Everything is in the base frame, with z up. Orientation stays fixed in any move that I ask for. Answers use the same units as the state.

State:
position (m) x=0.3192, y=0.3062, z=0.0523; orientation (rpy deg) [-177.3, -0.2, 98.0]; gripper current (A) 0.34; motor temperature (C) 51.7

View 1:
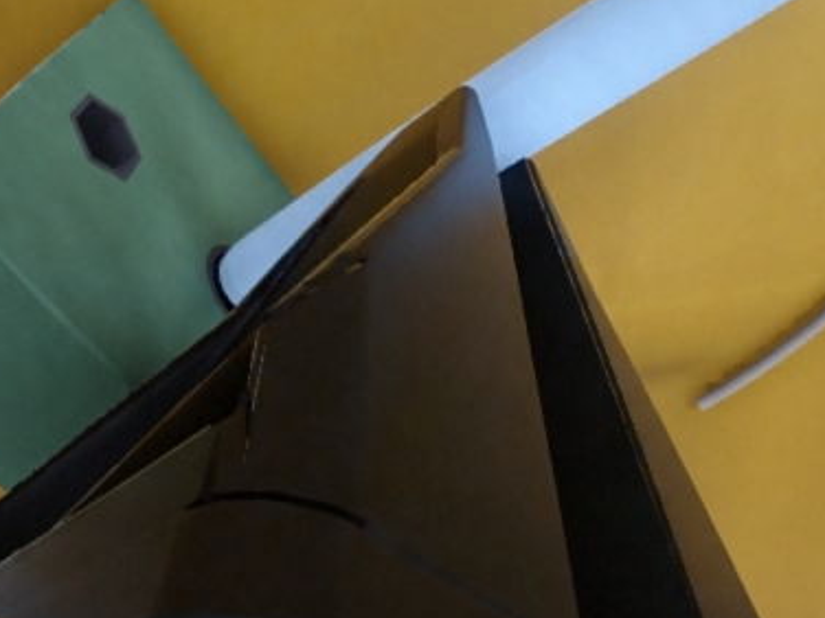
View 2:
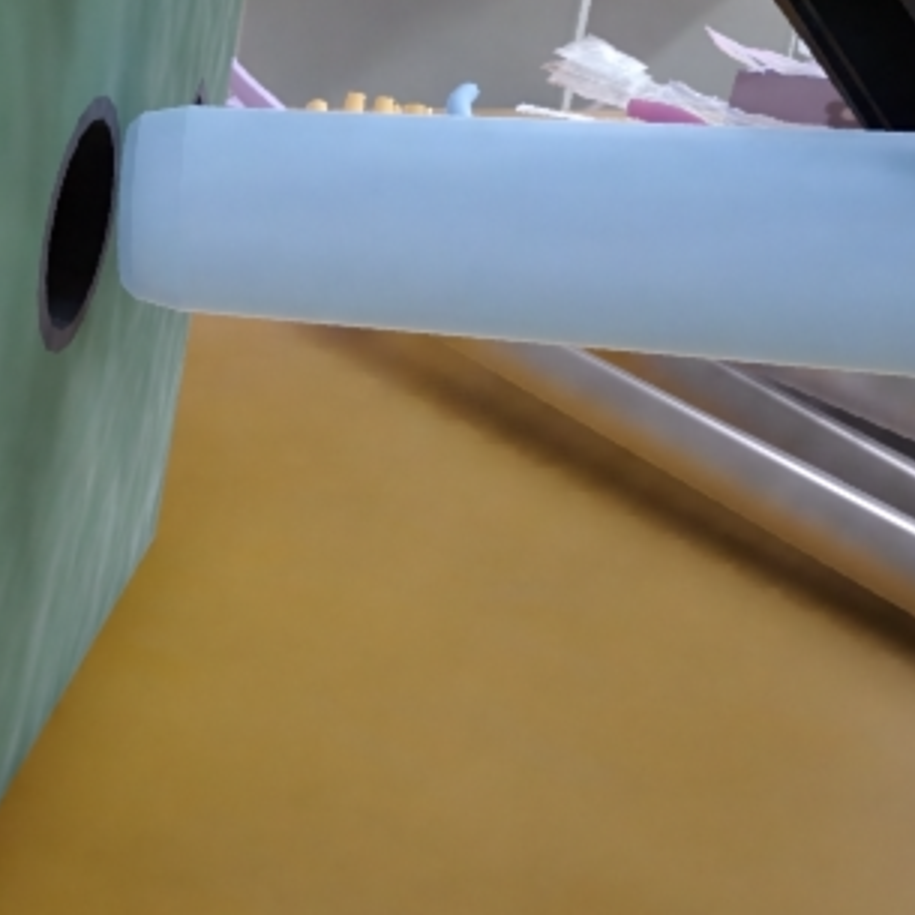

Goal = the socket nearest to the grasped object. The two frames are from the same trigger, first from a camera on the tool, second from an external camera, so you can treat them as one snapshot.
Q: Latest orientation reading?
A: [-177.3, -0.2, 98.0]
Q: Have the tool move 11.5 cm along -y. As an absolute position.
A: x=0.3192, y=0.1912, z=0.0523
